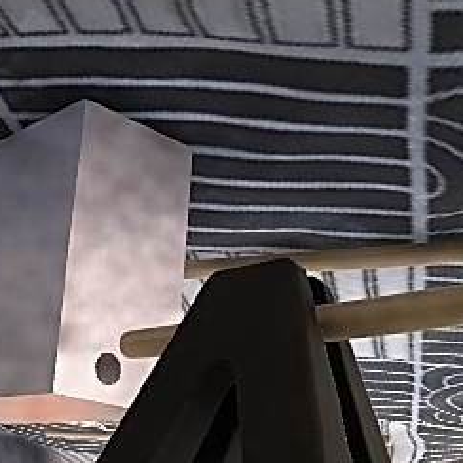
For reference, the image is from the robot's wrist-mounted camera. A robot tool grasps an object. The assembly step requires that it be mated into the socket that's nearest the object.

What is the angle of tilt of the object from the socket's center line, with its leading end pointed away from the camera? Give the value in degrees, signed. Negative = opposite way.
-1

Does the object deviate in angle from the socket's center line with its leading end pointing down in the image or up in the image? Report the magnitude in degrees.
2 degrees up

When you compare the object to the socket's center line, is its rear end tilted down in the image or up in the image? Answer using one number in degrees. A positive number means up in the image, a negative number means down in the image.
-2

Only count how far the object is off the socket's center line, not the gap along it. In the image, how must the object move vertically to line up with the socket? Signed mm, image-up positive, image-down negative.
-3.4 mm

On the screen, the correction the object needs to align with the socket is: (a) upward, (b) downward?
(b) downward

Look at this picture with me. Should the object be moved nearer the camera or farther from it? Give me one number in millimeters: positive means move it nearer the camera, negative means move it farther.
-2.0 mm

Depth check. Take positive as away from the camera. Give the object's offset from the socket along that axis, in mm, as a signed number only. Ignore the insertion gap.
-2.0

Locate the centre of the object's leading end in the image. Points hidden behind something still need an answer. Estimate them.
(126, 345)

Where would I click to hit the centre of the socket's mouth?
(108, 368)

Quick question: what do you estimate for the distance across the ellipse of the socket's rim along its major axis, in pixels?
34

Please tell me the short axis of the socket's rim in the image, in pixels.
25

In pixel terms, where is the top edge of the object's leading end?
(125, 331)

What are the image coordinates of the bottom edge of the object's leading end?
(128, 359)

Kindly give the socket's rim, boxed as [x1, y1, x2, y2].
[94, 352, 121, 385]

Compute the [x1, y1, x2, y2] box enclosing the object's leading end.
[116, 331, 137, 359]

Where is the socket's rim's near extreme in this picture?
(95, 370)

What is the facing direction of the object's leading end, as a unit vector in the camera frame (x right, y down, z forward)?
[-0.68, 0.17, 0.72]

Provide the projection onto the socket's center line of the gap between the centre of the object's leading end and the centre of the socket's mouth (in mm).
7.7

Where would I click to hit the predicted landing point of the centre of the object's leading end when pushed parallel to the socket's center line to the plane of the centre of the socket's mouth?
(96, 349)

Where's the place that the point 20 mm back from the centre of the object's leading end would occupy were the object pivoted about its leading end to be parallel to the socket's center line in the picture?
(221, 330)
